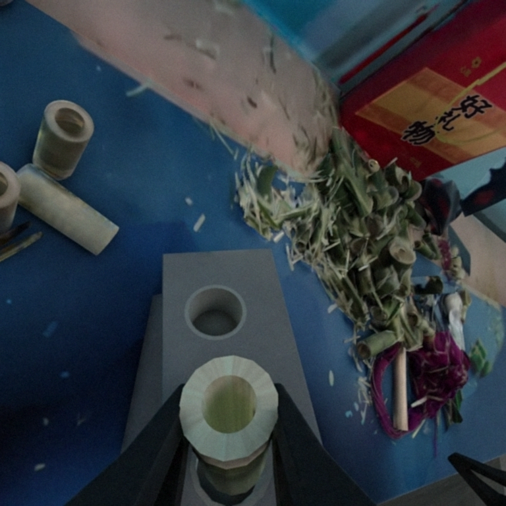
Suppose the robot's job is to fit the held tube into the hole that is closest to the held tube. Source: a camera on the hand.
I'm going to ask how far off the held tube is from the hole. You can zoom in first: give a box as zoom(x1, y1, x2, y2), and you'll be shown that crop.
zoom(130, 326, 310, 506)
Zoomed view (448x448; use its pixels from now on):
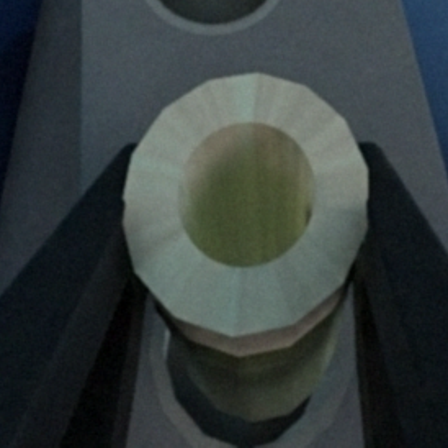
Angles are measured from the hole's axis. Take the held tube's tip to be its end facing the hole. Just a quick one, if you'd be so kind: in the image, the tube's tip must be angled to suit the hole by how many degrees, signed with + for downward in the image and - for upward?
-5°
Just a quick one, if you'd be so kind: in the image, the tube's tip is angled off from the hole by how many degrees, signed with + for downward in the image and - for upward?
+5°
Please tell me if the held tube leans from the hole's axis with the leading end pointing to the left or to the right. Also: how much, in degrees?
Right, 6°
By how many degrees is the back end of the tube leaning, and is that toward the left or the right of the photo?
6°, toward the left.
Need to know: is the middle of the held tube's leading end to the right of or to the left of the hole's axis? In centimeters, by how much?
Right, 0.01 cm
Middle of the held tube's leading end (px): (259, 324)
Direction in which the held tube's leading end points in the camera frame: [-0.02, 0.69, 0.72]
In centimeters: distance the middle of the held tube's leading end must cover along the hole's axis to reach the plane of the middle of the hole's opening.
Can't tell exactly when looking along the axis: roughly 0.30 to 2.00 cm. A look from the side would help.
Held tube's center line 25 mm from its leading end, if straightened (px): (273, 301)
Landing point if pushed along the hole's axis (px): (255, 331)
